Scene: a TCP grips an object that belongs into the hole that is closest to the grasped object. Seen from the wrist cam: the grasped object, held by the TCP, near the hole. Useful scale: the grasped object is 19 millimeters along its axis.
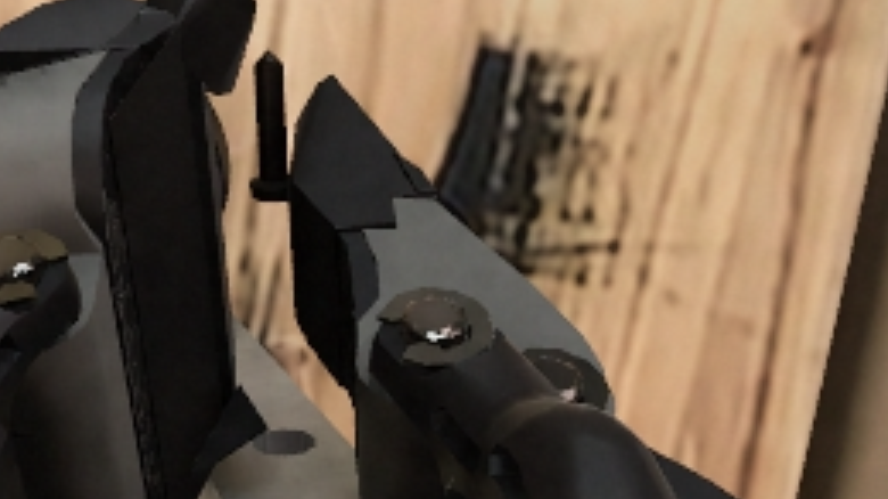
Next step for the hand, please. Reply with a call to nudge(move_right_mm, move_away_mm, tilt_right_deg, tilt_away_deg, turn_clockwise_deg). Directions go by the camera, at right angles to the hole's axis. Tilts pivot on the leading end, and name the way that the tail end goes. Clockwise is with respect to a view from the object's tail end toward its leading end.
nudge(-0.6, 0.0, 0, 9, 0)
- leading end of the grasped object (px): (275, 196)
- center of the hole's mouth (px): (284, 442)
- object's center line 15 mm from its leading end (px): (269, 81)
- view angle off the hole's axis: 67 degrees
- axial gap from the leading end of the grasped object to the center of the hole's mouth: 32.0 mm
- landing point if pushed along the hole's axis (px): (289, 442)
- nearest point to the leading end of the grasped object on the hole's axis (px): (270, 196)
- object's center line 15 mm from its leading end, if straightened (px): (268, 77)
